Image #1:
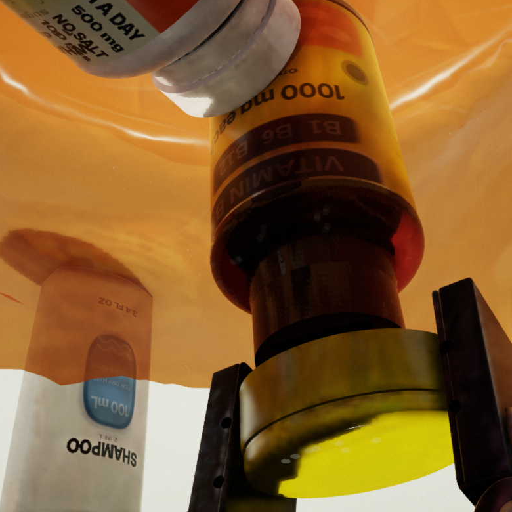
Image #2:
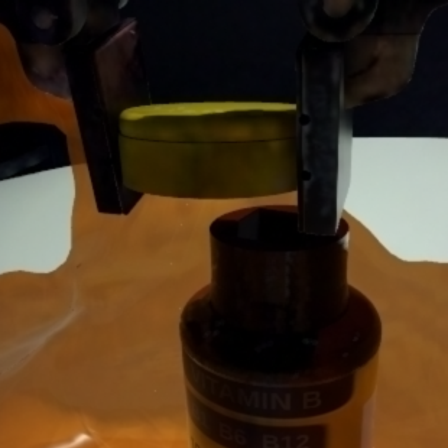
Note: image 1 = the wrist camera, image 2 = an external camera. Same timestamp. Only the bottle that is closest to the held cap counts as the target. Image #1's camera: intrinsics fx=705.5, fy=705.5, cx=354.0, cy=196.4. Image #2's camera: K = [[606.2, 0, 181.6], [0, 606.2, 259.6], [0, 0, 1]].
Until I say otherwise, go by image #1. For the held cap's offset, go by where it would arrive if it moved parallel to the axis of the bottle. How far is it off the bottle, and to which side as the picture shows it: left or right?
3.0 mm to the right
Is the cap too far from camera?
No
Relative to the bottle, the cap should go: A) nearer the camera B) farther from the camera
B
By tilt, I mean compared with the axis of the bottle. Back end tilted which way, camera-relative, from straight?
Away from the camera.
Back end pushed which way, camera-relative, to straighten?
Toward the camera.
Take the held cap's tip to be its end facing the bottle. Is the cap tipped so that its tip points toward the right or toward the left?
Its tip points toward the left.
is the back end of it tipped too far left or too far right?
right
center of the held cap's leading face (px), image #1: [351, 380]
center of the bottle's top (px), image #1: [332, 355]
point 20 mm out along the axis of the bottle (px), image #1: [344, 448]
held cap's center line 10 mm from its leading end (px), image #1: [361, 436]
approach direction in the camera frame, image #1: [-0.14, -0.75, 0.65]
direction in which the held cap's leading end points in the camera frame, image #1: [-0.17, -0.79, 0.58]
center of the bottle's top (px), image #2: [278, 225]
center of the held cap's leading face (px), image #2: [216, 178]
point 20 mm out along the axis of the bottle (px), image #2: [278, 141]
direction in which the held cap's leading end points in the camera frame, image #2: [0.02, 0.95, 0.31]
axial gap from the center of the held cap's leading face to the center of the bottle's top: 14.9 mm
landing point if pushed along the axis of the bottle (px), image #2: [218, 243]
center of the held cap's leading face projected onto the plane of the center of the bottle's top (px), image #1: [341, 309]
